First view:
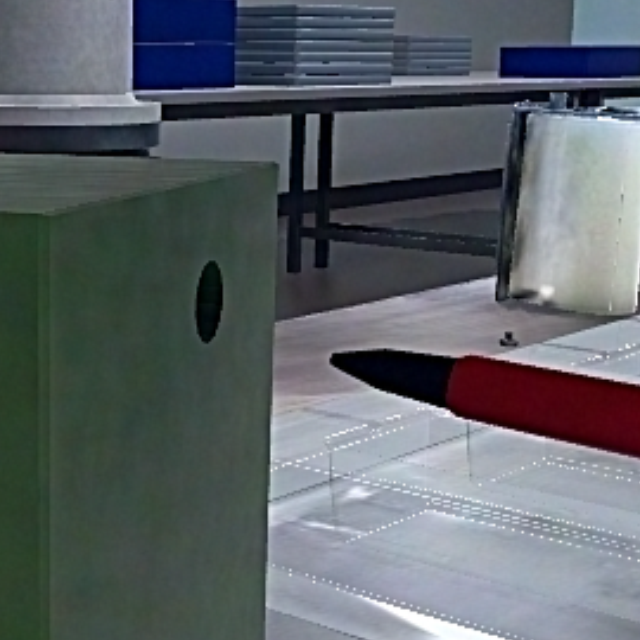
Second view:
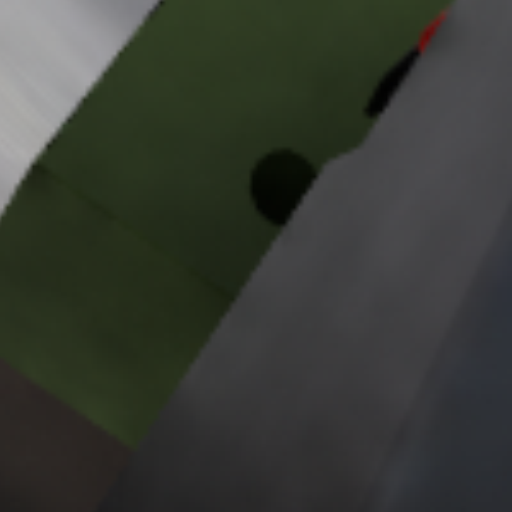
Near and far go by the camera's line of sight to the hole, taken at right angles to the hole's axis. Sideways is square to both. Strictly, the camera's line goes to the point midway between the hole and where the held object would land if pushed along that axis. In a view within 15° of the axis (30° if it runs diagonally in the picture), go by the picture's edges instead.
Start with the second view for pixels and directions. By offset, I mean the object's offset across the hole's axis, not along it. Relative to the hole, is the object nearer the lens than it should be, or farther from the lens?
Farther
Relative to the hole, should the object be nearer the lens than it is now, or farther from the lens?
Nearer
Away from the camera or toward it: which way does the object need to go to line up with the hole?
toward
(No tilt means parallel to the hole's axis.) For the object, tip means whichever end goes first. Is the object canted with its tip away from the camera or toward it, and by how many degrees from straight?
Tip toward the camera, 7°
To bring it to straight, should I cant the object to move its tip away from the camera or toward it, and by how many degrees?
Tip away from the camera, 7°
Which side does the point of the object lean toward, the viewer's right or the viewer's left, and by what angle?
The viewer's left, 5°
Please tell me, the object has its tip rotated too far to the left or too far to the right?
Too far to the left.
